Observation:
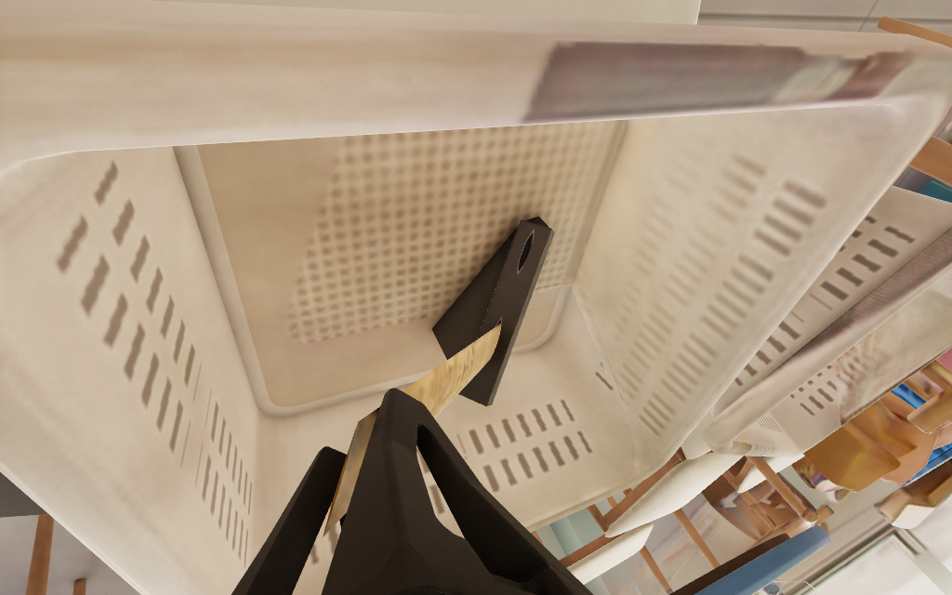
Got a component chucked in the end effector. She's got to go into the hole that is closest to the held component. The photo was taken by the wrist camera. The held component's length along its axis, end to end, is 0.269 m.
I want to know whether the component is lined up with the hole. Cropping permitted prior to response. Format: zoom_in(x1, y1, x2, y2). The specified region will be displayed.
zoom_in(440, 300, 540, 400)
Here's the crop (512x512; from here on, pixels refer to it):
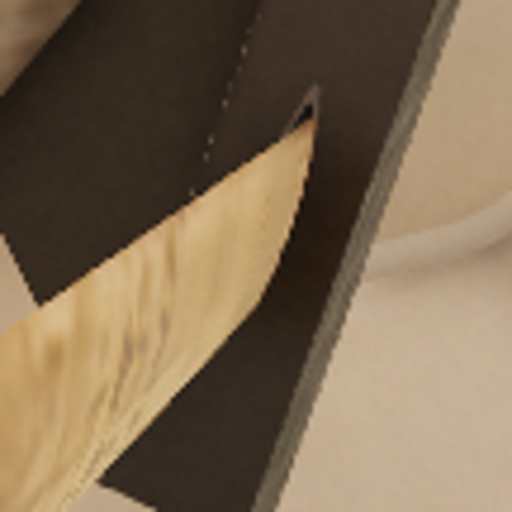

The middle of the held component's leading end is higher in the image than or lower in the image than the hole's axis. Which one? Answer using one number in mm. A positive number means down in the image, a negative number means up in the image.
1.8

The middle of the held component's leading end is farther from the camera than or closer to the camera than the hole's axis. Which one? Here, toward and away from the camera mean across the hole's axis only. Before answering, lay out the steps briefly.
Leading end at (284, 213), hole at (276, 200)
Gap along the axis ≈ 5.0 mm
Pushed straight in, it lands at (293, 214)
Its miss has a component of 18.4 px closer to the camera
Scale that way ≈ 5.87 px/mm
Offset = 18.4 / 5.87 = 3.1 mm
=> Closer

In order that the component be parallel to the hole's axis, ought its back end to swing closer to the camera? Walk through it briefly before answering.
Leading end at (284, 213)
50 mm back along its center line: (232, 260)
If it were straight, that would be at (188, 201)
The difference has a component of 48.4 px closer to the camera
At about 6.74 px/mm, that's 48.4 / 6.74 = 7.2 mm
Its back end leans asin(7.2 / 50) = 8° that way, so its leading end points farther from the camera
=> No

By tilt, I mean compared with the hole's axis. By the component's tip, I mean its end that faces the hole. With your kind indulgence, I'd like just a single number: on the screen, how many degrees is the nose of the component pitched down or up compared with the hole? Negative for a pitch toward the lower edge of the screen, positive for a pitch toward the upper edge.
+9°

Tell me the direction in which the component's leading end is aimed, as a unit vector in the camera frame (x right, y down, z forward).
[0.19, -0.04, 0.98]

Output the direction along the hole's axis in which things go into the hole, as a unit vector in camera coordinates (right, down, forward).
[0.31, 0.12, 0.94]
